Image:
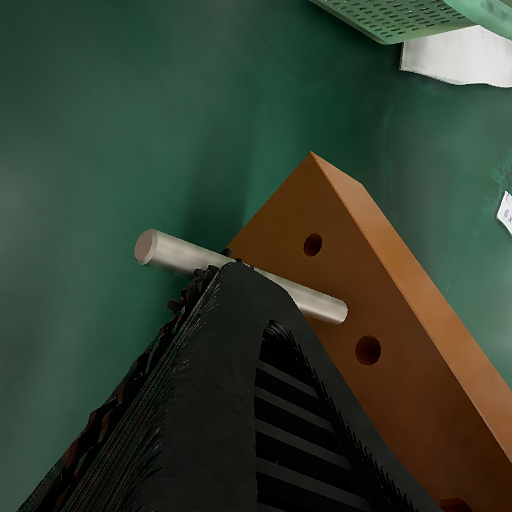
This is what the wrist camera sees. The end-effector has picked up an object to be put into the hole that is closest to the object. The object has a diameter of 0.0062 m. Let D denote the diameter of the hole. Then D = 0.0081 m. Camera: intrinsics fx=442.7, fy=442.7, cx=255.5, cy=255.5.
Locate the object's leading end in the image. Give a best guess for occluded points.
(337, 312)

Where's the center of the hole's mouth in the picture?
(367, 350)

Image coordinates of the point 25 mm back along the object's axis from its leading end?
(269, 288)

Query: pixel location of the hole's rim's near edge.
(380, 354)

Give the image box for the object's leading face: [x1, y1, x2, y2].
[327, 300, 348, 325]

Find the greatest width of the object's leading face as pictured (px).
25

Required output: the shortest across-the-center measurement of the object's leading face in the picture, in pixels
21

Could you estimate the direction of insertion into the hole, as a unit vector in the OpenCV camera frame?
[0.74, 0.29, 0.61]

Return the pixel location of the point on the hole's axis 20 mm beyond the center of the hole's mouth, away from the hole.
(318, 337)

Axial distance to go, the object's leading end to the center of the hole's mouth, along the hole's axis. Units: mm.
16.0 mm

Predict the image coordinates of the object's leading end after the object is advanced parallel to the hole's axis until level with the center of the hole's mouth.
(375, 325)

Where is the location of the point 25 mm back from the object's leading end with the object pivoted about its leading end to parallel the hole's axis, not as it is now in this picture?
(262, 287)

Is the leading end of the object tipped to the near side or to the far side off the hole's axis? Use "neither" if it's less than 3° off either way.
Far side

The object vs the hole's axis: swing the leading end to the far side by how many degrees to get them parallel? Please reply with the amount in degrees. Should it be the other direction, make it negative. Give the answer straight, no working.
-4
